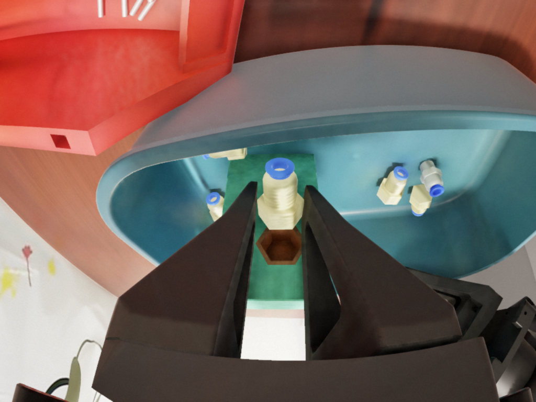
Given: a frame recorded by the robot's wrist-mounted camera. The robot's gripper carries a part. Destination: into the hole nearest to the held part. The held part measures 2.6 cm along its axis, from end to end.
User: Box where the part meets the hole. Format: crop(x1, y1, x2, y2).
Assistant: crop(210, 130, 340, 260)
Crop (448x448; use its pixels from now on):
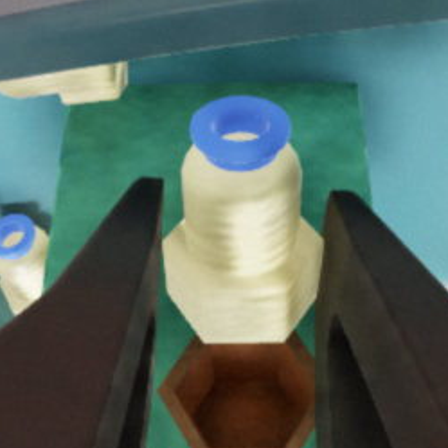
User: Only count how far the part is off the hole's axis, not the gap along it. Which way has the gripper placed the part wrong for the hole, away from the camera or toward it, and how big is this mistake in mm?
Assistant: Away from the camera, 3.7 mm.
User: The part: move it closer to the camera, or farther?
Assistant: Closer
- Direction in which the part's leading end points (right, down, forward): [0.05, 0.73, 0.68]
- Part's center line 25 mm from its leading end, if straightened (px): [242, 166]
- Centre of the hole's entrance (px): [246, 390]
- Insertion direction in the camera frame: [0.05, 0.56, 0.82]
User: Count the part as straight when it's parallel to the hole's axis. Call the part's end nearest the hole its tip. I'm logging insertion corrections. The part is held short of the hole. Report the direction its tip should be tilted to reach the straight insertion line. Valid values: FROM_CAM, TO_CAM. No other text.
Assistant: FROM_CAM
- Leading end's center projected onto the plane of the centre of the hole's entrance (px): [244, 367]
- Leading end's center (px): [243, 295]
